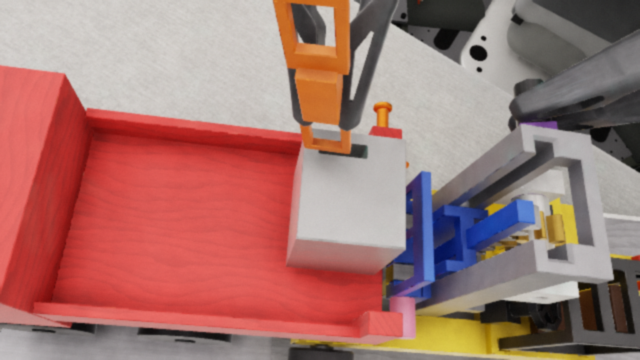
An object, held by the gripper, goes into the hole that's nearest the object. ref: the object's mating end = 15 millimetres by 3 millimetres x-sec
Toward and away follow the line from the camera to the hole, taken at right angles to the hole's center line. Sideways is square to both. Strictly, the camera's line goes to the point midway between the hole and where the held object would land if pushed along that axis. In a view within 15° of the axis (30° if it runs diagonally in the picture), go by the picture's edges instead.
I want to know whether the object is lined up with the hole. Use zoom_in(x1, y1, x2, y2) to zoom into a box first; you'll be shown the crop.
zoom_in(250, 40, 440, 230)
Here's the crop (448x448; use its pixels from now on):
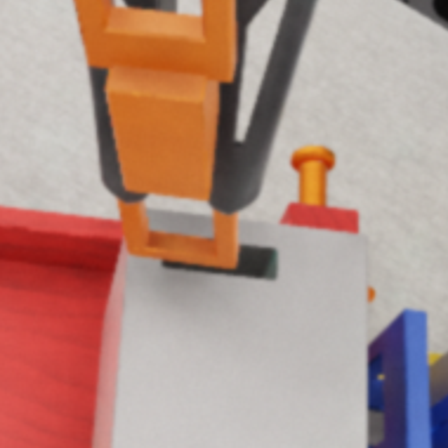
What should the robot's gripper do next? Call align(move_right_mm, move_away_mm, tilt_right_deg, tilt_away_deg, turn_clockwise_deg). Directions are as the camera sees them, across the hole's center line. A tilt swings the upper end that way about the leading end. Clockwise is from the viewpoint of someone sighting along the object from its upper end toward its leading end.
align(5.1, 6.0, 11, 4, -6)
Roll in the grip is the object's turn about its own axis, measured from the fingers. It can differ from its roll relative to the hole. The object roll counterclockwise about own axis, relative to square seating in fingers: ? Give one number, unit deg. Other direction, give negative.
-0.9
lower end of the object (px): (183, 253)
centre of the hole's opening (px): (220, 257)
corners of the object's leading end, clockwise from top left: (131, 236), (238, 250), (235, 270), (128, 255)
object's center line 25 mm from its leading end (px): (173, 165)
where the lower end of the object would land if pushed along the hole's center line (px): (173, 279)
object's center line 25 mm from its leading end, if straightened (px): (214, 165)
